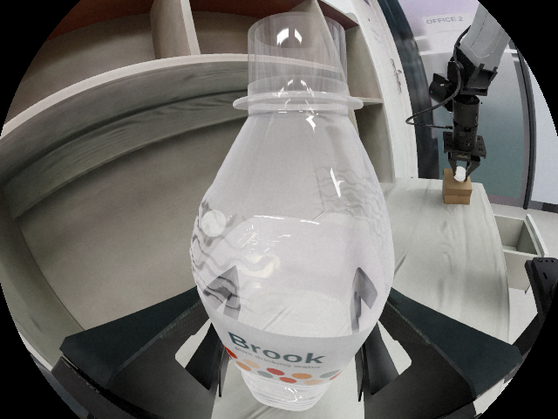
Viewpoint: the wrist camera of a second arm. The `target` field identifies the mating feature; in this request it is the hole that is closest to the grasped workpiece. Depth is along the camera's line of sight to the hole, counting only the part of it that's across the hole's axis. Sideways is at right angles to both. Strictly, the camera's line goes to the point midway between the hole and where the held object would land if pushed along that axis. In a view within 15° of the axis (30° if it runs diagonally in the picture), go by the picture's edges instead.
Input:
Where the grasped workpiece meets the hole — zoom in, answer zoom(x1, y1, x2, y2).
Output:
zoom(410, 140, 510, 240)
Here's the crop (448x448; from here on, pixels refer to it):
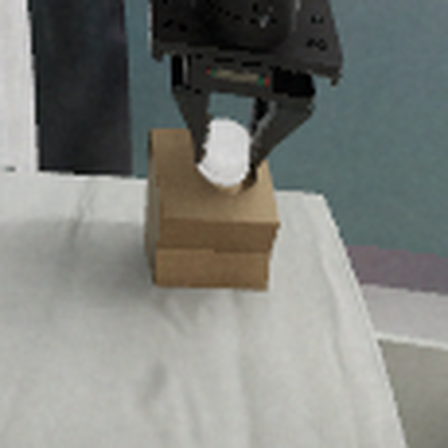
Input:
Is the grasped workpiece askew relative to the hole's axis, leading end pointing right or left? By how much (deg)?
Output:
0°
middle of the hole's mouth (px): [229, 169]
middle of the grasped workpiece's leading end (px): [221, 164]
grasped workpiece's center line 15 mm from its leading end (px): [225, 144]
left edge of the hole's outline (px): [202, 161]
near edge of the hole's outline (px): [225, 191]
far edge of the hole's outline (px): [233, 148]
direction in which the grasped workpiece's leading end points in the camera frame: [0.49, 0.58, 0.65]
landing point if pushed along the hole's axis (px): [219, 179]
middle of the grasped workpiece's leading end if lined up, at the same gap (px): [232, 154]
